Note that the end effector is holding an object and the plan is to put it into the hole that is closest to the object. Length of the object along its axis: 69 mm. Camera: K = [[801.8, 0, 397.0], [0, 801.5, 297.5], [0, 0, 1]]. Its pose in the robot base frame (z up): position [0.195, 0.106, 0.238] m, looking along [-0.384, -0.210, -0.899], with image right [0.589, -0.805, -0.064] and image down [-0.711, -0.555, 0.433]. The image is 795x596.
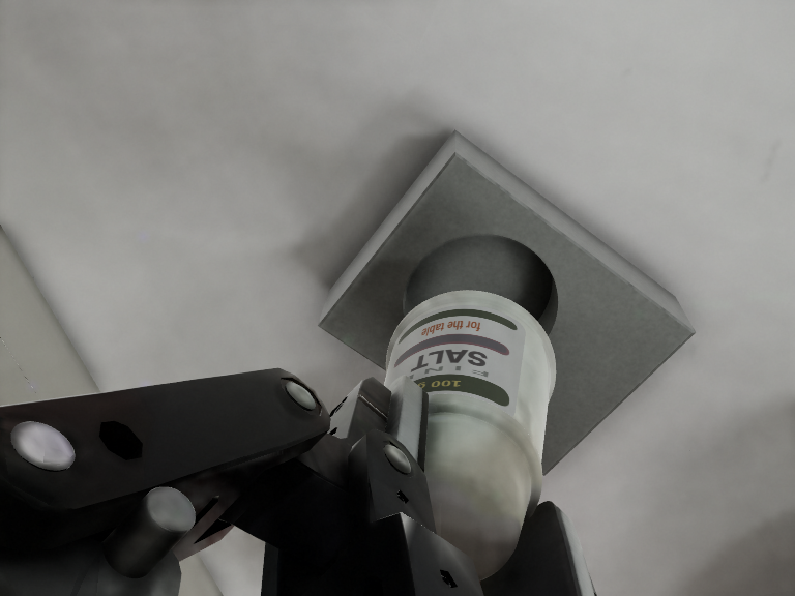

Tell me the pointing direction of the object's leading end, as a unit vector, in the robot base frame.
[0.04, -0.09, -1.00]

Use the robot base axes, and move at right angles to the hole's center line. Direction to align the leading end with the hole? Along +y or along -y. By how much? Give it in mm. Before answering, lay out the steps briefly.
Move right ≈ 3.5 mm, along [0.66, -0.75, 0.00]
Move farther from the camera ≈ -4.1 mm, along [-0.75, -0.66, 0.00]
y: 3.5 × -0.75 + -4.1 × -0.66 = 0.1 mm
So: 0.1 mm +y

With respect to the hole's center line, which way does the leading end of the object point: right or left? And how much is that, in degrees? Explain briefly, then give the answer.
Leading end at [470, 365]
50 mm back along its center line: [452, 479]
If it were straight, that would be at [474, 486]
The difference has a component of 22.2 px left
At about 4.76 px/mm, that's 22.2 / 4.76 = 4.7 mm
Its back end leans asin(4.7 / 50) = 5° that way, so its leading end points right
So: 5° right

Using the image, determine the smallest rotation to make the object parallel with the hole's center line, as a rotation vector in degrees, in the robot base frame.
[5, 2, 0]

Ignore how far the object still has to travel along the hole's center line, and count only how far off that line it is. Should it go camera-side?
Yes.

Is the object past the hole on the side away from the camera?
Yes

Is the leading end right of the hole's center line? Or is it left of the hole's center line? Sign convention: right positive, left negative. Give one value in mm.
-3.5

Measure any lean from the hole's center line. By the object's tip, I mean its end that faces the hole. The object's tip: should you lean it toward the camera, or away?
toward

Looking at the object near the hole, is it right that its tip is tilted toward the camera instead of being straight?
No
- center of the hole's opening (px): [480, 306]
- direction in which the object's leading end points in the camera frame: [0.16, -0.41, 0.90]
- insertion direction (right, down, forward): [0.06, -0.43, 0.90]
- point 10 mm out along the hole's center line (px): [481, 321]
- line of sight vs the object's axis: 29°

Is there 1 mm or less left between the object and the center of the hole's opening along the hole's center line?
no
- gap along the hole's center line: 27.1 mm
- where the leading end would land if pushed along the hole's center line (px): [468, 319]
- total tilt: 6°
